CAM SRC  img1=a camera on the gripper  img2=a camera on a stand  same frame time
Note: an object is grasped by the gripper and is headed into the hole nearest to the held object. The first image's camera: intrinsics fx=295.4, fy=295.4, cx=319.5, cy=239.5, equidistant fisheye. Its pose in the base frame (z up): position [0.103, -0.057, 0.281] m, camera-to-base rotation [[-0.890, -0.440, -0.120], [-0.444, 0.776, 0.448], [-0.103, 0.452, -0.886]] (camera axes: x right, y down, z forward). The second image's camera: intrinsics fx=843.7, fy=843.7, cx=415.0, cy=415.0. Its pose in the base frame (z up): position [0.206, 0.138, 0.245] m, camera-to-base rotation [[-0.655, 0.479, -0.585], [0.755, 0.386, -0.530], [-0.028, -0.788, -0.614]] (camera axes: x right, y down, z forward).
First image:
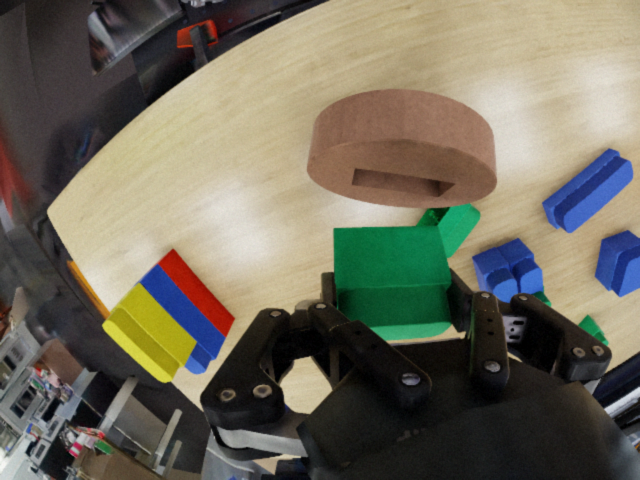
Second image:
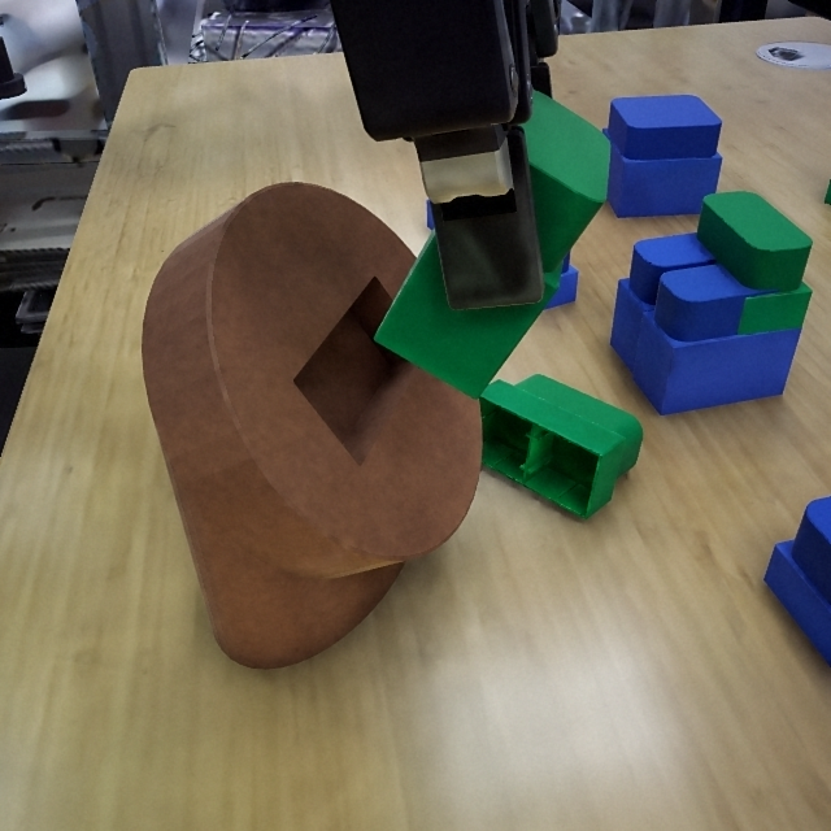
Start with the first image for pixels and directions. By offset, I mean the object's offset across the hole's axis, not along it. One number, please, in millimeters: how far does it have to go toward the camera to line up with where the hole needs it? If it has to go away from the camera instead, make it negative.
-8.7 mm
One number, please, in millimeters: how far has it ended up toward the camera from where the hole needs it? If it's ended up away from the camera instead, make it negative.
+8.7 mm
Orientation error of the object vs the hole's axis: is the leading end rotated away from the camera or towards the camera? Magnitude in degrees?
26° away
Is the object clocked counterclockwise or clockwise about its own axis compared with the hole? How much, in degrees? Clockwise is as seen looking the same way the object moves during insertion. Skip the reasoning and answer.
2° counterclockwise
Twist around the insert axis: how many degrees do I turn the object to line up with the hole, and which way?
2°, clockwise
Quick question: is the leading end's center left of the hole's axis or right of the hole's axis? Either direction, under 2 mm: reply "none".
left
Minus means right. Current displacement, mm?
8.0 mm
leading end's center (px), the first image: [384, 241]
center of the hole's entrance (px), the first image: [401, 183]
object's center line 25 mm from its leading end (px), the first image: [389, 277]
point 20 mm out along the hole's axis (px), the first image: [399, 212]
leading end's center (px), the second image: [447, 316]
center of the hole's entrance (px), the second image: [368, 364]
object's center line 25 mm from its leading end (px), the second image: [492, 246]
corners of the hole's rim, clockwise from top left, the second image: [375, 274], [428, 351], [360, 467], [292, 380]
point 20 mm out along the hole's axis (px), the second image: [415, 343]
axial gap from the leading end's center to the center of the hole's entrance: 41.2 mm
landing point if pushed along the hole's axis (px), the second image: [343, 363]
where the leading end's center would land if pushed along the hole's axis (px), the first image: [389, 178]
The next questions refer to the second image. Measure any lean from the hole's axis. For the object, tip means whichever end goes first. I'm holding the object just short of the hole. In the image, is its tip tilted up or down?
Down
